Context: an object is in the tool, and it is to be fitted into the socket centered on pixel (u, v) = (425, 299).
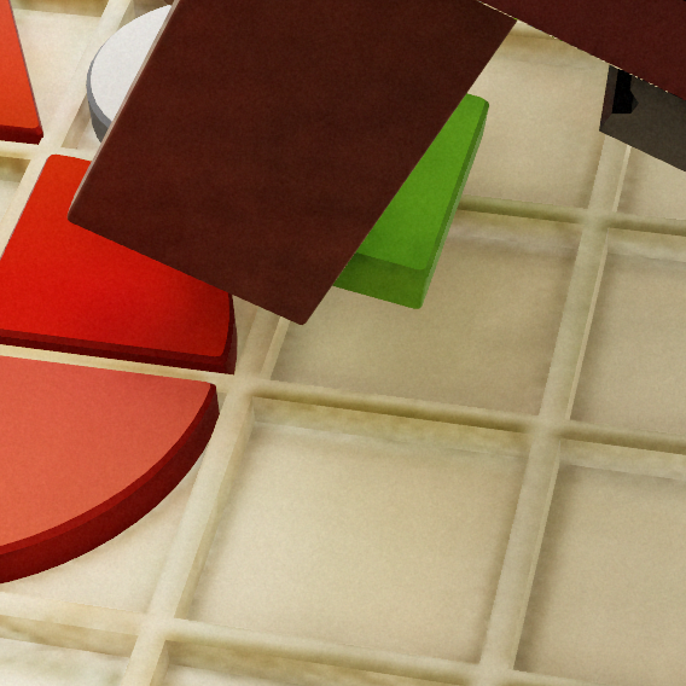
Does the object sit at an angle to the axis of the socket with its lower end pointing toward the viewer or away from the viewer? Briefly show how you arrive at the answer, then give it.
If it were straight, the object would be seen about 48° from end-on
It's seen about 47° from end-on
Its top leans 48 - 47 = 1° toward the viewer, so its lower end points away from the viewer
Answer: away

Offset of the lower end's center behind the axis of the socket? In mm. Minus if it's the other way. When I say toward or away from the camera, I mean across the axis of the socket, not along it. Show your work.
Lower end at [322, 181], socket at [425, 299]
Gap along the axis ≈ 10.4 mm
Pushed straight in, it lands at [328, 259]
Its miss has a component of 46.1 px away from the viewer
Scale that way ≈ 7.18 px/mm
Offset = 46.1 / 7.18 = 6.4 mm
Answer: 6.4

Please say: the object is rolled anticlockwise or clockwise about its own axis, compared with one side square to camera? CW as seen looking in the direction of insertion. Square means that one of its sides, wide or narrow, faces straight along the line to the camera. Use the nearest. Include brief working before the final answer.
Across its lower end, its midline runs from [193, 145] to [453, 217]
Square to the camera, that would run from [188, 161] to [457, 201]
So it's rolled about 10° clockwise
Answer: clockwise

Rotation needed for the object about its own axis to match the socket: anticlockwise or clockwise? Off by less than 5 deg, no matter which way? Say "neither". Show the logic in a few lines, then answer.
Across its lower end, its midline runs from [193, 145] to [453, 217]
Matched to the socket, that would run from [191, 149] to [454, 214]
So it's rolled about 2° clockwise
Answer: neither
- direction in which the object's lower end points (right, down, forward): [-0.11, 0.69, 0.72]
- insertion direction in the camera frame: [0.05, 0.71, 0.71]
